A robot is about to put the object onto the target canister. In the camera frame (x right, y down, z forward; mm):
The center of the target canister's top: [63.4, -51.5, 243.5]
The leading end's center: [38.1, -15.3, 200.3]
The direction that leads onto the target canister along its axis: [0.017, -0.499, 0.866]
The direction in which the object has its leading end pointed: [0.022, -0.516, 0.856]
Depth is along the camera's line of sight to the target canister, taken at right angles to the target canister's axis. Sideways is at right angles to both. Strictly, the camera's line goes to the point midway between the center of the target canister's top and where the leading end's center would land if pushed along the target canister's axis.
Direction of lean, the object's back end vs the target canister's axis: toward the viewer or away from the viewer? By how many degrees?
away, 1°

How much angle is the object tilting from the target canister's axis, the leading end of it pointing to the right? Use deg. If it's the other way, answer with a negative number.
1

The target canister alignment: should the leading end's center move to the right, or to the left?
right
